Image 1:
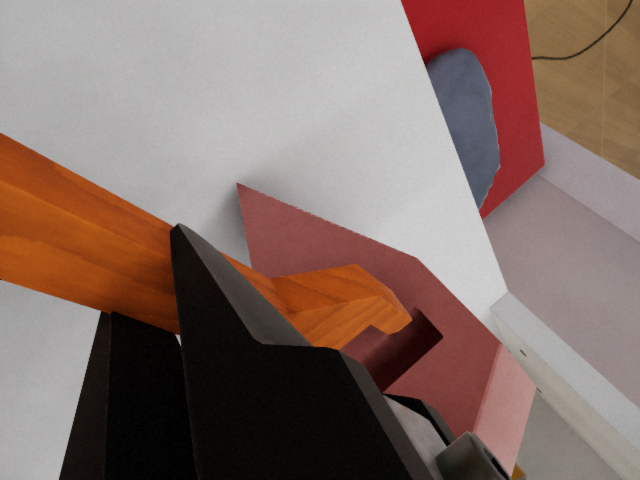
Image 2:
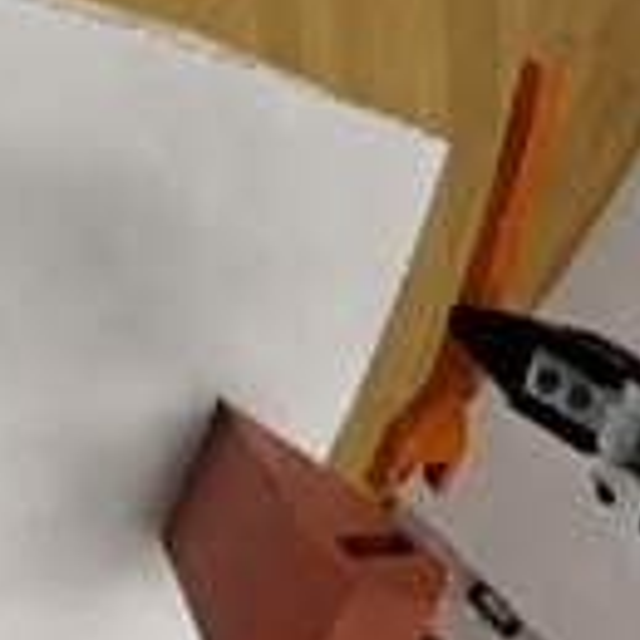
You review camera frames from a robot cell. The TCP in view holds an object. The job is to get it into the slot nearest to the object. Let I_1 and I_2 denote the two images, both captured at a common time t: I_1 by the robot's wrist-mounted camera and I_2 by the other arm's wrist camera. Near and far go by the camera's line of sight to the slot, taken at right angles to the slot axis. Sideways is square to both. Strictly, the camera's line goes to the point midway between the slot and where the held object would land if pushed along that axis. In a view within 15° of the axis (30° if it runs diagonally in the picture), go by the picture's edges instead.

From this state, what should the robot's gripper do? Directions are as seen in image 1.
Turn the object 5° anticlockwise, as seen from its tail end. Then push it straight in.

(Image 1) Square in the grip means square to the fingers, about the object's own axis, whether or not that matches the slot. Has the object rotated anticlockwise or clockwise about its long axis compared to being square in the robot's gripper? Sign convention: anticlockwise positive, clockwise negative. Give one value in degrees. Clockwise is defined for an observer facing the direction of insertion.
-3
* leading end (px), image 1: [342, 352]
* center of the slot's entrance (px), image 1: [376, 369]
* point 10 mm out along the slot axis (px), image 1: [358, 360]
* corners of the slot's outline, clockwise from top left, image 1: [313, 399], [415, 305], [444, 337], [335, 435]
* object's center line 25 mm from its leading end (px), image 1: [270, 322]
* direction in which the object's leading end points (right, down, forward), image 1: [0.50, 0.38, 0.78]
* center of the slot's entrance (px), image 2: [377, 545]
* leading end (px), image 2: [405, 488]
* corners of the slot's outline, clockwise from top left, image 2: [332, 537], [397, 531], [418, 552], [354, 559]
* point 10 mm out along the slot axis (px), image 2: [392, 513]
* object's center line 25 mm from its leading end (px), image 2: [441, 403]
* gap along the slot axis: 1.79 cm
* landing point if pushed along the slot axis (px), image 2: [377, 545]
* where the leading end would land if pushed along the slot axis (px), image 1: [376, 370]

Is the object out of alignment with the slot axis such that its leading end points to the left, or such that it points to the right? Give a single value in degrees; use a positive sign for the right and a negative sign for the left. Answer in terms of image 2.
1
